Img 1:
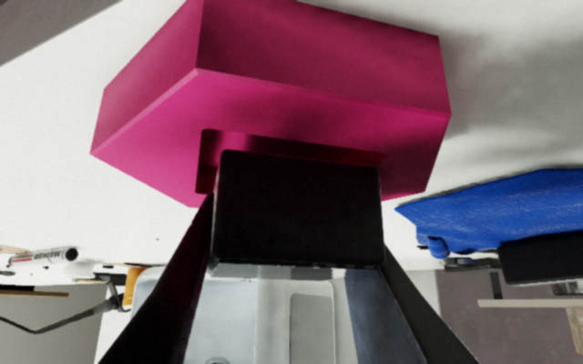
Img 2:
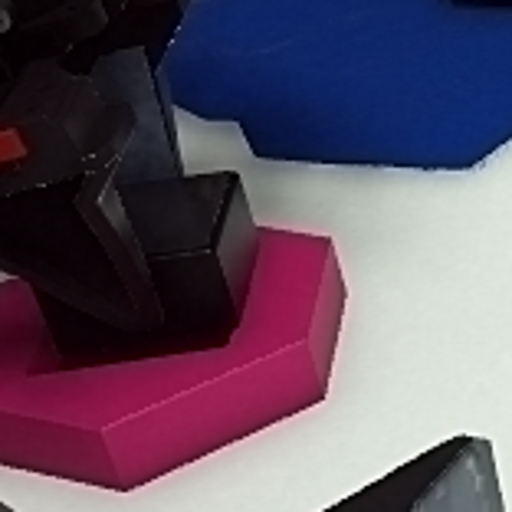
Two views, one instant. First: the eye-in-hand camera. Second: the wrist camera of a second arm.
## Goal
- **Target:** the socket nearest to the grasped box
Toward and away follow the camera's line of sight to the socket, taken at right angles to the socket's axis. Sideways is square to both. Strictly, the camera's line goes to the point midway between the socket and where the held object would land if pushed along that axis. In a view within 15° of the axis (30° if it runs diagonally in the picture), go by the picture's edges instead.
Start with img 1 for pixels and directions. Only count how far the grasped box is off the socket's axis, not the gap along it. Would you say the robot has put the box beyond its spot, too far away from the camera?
Yes
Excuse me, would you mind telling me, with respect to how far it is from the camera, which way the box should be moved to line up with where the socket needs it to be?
Nearer the camera
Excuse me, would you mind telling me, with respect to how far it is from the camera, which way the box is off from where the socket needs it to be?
Too far from the camera
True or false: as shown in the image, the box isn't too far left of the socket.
True
